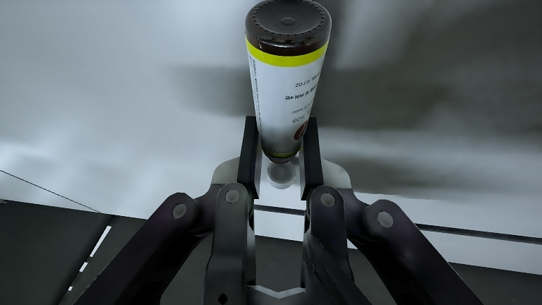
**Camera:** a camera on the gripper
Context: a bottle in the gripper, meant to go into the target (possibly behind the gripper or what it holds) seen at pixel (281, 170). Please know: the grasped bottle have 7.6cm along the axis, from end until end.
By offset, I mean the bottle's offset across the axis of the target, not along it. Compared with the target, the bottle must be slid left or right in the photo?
Right
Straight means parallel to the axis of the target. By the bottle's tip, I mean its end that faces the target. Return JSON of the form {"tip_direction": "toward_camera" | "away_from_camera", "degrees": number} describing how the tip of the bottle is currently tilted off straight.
{"tip_direction": "away_from_camera", "degrees": 7}
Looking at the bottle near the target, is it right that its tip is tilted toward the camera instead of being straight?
No
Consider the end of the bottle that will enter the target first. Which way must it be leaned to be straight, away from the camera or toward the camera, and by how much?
Toward the camera, 7°
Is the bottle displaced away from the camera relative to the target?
No
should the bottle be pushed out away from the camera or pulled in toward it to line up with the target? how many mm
pushed out away from the camera, 2.4 mm
